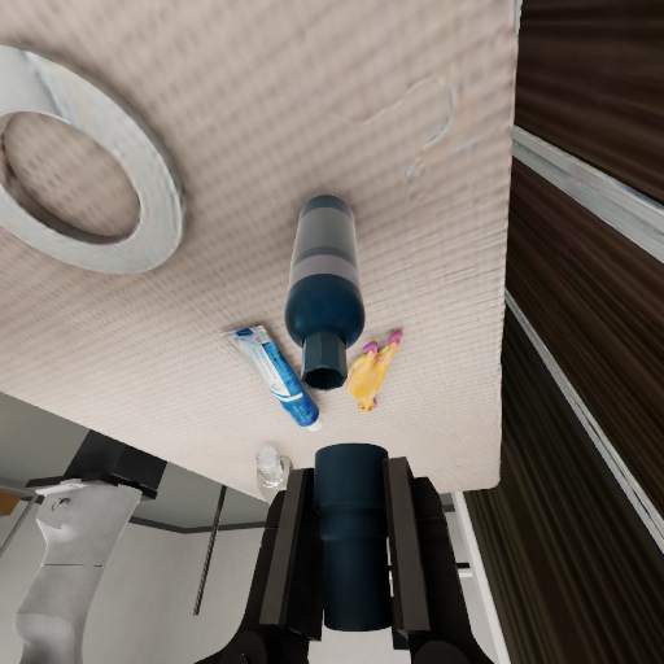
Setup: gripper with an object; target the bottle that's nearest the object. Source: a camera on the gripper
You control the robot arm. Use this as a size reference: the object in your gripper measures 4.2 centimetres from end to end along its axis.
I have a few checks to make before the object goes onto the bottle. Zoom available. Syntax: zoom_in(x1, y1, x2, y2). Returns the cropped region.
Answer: zoom_in(230, 294, 600, 664)
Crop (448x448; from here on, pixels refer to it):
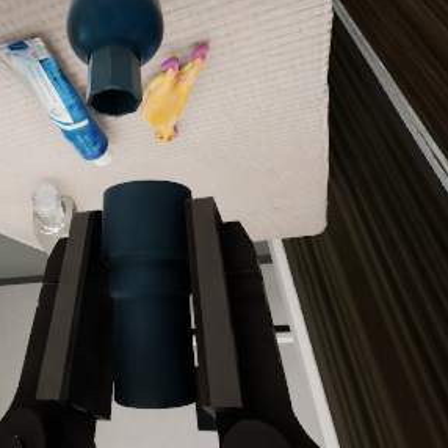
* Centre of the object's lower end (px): [147, 191]
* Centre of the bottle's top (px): [113, 102]
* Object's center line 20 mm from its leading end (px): [153, 276]
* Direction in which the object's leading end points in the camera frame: [-0.03, -0.79, 0.61]
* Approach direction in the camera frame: [-0.01, -0.74, 0.68]
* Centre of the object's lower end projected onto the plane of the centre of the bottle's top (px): [142, 105]
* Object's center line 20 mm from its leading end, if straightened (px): [151, 276]
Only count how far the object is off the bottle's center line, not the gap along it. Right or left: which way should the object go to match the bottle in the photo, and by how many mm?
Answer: Left, 9.6 mm
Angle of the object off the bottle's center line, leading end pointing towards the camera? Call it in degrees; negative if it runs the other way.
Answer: 5
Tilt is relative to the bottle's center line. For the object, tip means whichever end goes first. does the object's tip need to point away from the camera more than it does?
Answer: yes
